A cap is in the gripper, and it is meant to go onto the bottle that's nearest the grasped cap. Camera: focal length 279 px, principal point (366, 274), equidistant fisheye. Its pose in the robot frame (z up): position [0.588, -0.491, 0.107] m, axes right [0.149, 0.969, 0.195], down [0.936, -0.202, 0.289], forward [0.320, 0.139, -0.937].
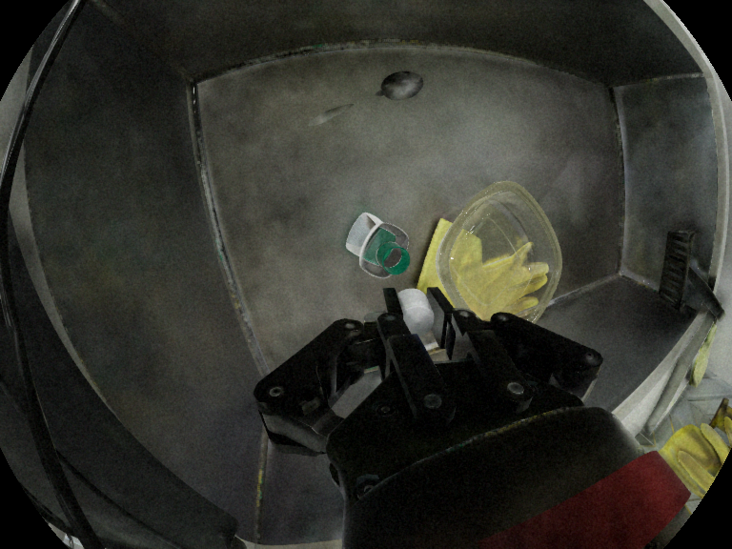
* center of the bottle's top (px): (396, 260)
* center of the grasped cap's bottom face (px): (409, 304)
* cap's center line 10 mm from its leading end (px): (412, 314)
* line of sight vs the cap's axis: 36 degrees
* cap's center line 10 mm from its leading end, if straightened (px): (415, 311)
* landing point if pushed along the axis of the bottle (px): (394, 287)
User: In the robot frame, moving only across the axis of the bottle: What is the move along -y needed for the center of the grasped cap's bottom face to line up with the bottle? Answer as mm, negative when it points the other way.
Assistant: -3.7
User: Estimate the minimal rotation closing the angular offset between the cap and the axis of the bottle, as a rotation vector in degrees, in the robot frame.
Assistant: [-9, -10, 0]
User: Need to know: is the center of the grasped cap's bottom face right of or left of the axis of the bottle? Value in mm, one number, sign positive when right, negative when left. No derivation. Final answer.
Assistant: -0.8
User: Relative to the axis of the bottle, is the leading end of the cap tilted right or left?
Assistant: right
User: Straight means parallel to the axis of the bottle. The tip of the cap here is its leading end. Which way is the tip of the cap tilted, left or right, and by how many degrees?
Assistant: Right, 8 degrees
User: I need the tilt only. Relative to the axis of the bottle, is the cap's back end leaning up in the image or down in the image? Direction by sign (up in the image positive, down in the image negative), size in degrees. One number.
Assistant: -11
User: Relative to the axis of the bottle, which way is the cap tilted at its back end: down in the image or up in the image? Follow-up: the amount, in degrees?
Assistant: 11 degrees down
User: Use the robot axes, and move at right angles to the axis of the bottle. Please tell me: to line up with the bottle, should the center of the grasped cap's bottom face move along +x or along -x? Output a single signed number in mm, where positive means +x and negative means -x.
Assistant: -19.0
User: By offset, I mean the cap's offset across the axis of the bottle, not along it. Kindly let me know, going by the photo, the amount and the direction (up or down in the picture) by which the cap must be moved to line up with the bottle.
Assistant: Up, 19.3 mm
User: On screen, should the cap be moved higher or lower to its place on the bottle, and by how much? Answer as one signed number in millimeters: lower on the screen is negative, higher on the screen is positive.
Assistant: +19.3 mm
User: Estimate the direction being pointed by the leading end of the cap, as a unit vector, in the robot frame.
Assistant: [-0.17, 0.16, -0.97]
